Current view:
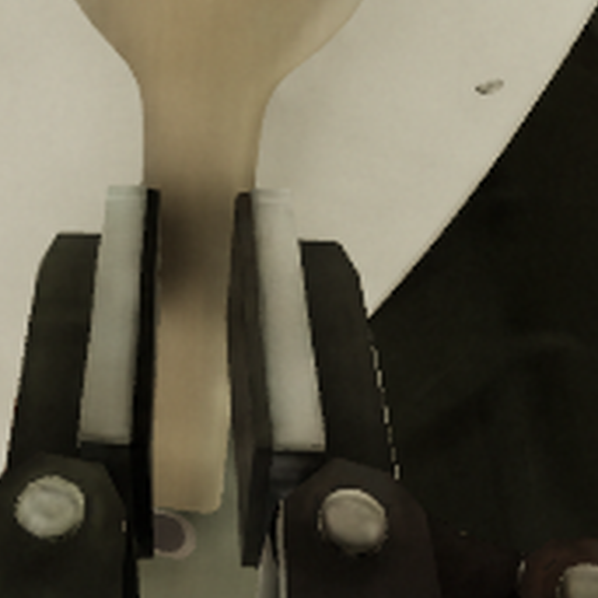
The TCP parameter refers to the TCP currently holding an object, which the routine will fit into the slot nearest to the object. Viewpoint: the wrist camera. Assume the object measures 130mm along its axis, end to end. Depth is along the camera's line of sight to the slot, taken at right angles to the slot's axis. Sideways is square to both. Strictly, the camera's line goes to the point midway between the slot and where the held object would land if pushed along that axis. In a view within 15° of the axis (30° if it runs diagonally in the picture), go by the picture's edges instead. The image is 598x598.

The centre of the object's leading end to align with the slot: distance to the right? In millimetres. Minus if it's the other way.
-3.2

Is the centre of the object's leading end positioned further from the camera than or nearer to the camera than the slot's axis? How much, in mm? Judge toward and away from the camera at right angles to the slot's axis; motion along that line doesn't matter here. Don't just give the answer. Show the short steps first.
Leading end at (176, 499), slot at (139, 526)
Gap along the axis ≈ 2.0 mm
Pushed straight in, it lands at (172, 505)
Its miss has a component of 35.1 px further from the camera
Scale that way ≈ 5.7 px/mm
Offset = 35.1 / 5.7 = 6.2 mm
Answer: 6.2 mm further

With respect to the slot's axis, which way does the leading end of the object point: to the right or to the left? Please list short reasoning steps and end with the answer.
Leading end at (176, 499)
50 mm back along its center line: (189, 287)
If it were straight, that would be at (280, 302)
The difference has a component of 87.2 px to the left
At about 7.96 px/mm, that's 87.2 / 7.96 = 11.0 mm
Its tail end leans asin(11.0 / 50) = 13° that way, so its leading end points to the right
Answer: Right

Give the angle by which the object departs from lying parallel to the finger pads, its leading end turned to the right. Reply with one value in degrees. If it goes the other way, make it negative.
0

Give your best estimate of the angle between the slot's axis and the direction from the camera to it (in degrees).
31

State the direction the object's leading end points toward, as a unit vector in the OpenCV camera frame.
[-0.01, 0.77, 0.63]
